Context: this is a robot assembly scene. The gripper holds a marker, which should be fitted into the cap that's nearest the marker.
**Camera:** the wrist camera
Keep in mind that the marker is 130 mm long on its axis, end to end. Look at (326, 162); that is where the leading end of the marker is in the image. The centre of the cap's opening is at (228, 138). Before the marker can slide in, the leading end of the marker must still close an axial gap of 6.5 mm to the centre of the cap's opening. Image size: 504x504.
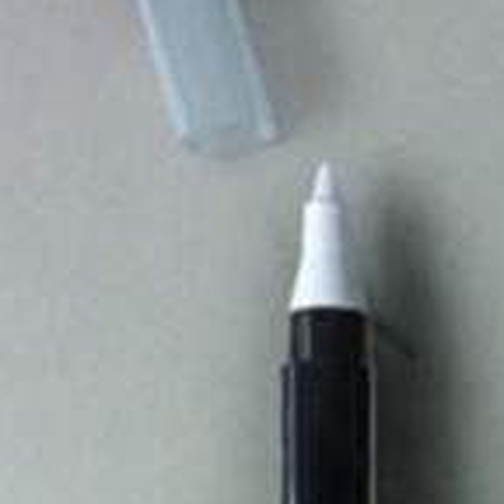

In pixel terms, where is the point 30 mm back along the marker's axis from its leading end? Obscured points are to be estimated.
(328, 428)
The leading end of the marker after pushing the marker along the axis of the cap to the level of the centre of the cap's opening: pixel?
(311, 111)
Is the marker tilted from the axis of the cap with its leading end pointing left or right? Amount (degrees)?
Right, 13.6°
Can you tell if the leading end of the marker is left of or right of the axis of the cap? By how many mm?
Right, 9.6 mm
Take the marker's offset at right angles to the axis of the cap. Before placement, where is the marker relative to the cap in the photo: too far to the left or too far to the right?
It's too far to the right.
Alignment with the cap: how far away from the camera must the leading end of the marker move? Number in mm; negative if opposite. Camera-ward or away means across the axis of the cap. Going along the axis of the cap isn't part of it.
2.3
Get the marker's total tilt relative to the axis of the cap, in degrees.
13.6°
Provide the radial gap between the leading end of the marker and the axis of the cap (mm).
9.9 mm
